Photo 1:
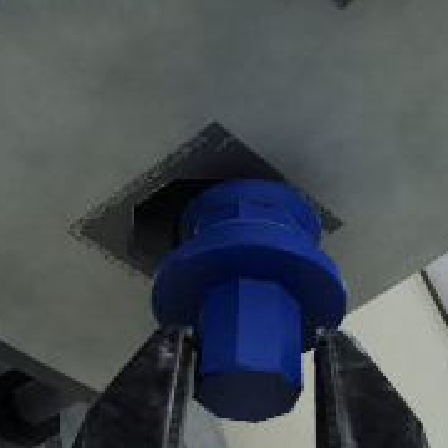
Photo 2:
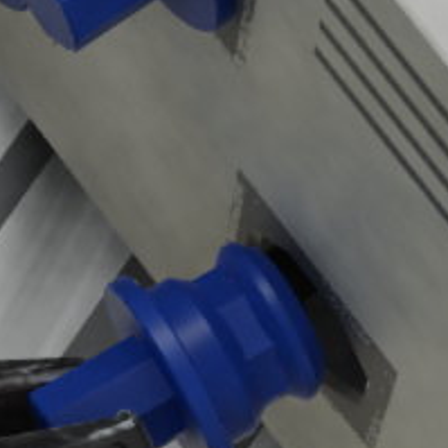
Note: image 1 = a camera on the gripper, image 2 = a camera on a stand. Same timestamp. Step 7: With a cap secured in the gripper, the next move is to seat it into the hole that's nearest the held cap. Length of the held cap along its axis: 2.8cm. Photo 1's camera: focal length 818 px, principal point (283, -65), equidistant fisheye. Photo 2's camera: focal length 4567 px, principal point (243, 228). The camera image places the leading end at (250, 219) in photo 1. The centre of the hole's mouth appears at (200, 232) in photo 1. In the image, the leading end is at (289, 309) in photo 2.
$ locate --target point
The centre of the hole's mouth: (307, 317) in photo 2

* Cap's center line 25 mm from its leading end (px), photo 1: (247, 374)
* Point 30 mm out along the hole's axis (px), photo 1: (216, 418)
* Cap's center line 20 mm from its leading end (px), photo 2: (121, 406)
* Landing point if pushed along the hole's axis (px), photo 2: (315, 291)
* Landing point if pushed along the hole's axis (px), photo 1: (248, 202)

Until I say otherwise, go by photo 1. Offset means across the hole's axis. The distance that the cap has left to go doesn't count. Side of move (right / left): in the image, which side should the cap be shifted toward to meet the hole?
Left

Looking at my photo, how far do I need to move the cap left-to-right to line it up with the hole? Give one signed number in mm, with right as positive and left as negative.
-6.9 mm

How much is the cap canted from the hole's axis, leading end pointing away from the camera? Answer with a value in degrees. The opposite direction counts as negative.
2

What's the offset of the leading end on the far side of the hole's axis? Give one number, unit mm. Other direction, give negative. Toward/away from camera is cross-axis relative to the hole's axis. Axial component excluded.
-5.1

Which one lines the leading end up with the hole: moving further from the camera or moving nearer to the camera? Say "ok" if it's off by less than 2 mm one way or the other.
Further

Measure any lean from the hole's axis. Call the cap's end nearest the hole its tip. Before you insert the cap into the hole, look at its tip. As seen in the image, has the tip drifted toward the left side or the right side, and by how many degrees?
The right side, 6 degrees

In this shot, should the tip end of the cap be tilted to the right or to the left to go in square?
It should be tilted to the left.
